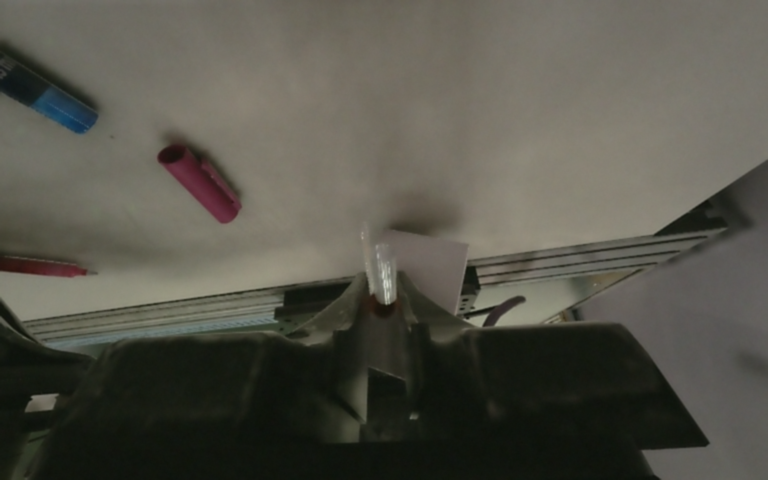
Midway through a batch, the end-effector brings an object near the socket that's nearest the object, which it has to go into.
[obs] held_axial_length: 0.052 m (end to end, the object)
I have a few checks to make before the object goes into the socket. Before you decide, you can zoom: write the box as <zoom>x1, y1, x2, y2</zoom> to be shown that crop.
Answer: <zoom>310, 220, 440, 350</zoom>
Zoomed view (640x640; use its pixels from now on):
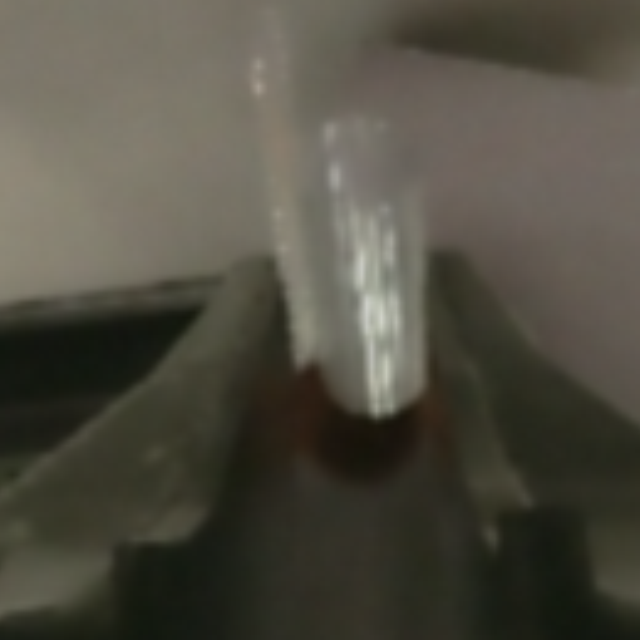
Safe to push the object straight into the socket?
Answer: Not yet. Tilt the object's rear end 9 degrees to the left and 16 degrees toward the bottom of the picture, pivoting on its leading end. Move the object 3 mm to the left and 4 mm toward the bottom of the picture. Then slide it straight in.
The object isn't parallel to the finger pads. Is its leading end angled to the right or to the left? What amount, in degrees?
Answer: left, 1 degree
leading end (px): [362, 365]
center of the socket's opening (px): [348, 416]
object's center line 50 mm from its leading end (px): [331, 52]
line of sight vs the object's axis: 32 degrees
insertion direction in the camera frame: [0.22, 0.45, 0.87]
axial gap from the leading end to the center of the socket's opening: 8 mm
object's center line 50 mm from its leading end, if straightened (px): [222, 197]
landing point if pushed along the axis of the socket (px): [377, 383]
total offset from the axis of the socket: 5 mm
